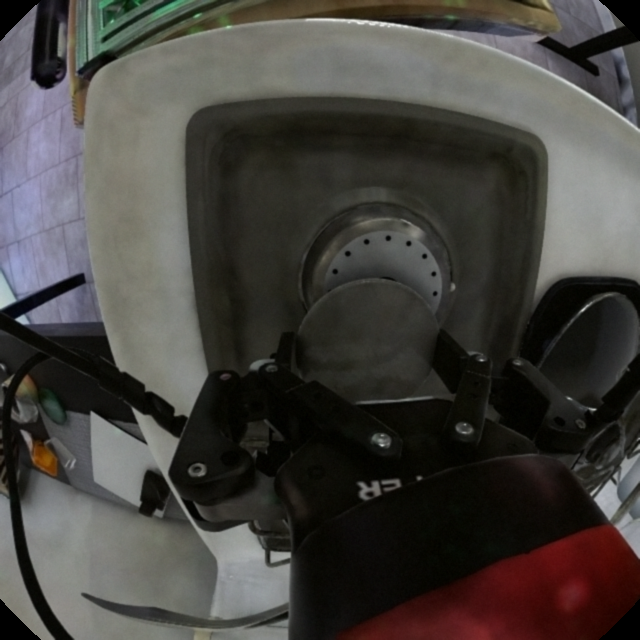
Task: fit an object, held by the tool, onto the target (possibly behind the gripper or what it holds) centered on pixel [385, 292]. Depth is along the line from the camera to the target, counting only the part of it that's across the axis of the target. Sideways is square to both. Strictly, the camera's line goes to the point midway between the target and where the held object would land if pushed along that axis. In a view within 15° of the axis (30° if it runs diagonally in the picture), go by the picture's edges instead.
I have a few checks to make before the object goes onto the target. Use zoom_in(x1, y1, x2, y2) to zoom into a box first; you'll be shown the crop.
zoom_in(220, 170, 520, 470)
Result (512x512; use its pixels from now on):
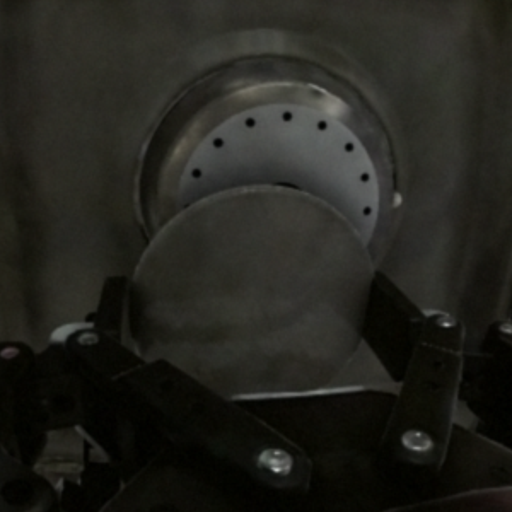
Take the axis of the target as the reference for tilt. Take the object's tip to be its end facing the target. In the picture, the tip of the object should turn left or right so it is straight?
right
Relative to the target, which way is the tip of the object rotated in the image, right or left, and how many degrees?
Left, 2 degrees
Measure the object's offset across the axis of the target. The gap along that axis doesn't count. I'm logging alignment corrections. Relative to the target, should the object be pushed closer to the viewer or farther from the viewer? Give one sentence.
It should be pushed closer to the viewer.
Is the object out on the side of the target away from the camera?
Yes
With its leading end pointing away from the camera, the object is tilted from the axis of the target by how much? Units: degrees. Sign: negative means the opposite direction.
0
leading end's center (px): x=255, y=307
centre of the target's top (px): x=282, y=209
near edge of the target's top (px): x=236, y=114
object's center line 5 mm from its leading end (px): x=258, y=315
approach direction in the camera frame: [0.00, -0.38, 0.93]
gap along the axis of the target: 8.9 mm
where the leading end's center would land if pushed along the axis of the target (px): x=251, y=295
